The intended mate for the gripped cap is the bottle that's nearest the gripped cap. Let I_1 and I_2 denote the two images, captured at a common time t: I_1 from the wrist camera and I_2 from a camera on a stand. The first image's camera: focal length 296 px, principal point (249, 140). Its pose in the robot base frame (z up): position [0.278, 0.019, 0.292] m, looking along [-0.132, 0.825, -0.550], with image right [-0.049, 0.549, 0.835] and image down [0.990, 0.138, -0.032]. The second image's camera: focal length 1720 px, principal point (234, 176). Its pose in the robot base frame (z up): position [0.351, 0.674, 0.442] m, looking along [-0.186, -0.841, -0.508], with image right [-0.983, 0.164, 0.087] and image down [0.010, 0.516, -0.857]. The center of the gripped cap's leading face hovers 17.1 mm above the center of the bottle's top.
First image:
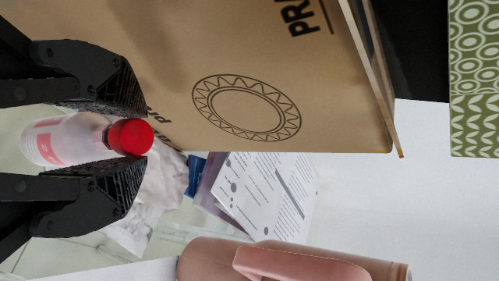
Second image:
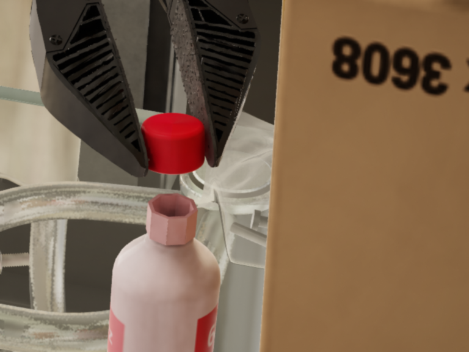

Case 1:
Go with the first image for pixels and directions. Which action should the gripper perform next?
Tilt the gripped cap's tail end 6.1° away from the camera, pivoting on its leading end. Move the gripped cap 3 mm away from the camera. Then guide it straight on.
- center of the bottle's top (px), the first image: (114, 137)
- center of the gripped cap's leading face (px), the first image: (125, 137)
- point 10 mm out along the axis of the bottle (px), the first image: (123, 136)
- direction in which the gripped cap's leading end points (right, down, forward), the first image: [-0.77, 0.01, 0.63]
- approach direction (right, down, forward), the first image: [-0.83, 0.03, 0.55]
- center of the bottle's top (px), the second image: (173, 205)
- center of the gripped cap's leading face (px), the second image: (172, 162)
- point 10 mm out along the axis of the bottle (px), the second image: (175, 182)
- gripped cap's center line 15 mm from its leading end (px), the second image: (172, 125)
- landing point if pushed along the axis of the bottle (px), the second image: (169, 201)
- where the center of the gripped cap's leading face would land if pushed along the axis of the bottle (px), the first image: (110, 138)
